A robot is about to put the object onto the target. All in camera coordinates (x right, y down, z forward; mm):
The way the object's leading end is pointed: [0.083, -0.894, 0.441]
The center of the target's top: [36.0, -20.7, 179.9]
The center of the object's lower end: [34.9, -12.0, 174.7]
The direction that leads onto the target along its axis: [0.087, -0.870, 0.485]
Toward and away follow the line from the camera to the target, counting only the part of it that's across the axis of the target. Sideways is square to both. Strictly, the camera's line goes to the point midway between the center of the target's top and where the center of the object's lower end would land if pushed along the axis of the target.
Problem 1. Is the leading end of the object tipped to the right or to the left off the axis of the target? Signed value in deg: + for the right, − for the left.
0

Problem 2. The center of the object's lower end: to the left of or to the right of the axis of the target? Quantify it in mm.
0 mm

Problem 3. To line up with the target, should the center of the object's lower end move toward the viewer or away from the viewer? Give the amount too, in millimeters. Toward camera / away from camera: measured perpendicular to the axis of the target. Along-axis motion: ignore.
0 mm

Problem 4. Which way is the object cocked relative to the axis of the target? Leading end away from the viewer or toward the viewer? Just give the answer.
toward
